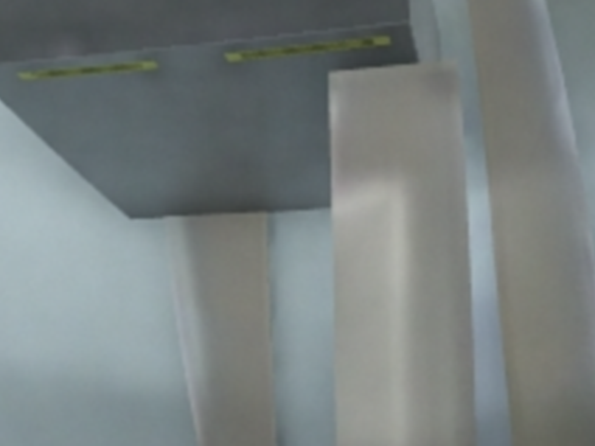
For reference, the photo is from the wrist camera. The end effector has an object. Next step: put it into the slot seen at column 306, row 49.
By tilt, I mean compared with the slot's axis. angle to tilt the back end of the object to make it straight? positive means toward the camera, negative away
+6°
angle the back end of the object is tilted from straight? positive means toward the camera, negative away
-6°
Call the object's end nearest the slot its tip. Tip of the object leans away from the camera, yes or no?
No
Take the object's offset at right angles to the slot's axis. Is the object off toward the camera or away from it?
away
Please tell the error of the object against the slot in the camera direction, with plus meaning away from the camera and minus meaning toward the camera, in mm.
+4.1 mm
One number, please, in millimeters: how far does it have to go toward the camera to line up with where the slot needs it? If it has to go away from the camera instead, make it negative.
+4.1 mm
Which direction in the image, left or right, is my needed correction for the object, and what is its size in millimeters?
Left, 16.4 mm
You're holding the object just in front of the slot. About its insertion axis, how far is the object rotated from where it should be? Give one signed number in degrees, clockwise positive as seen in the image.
+5°
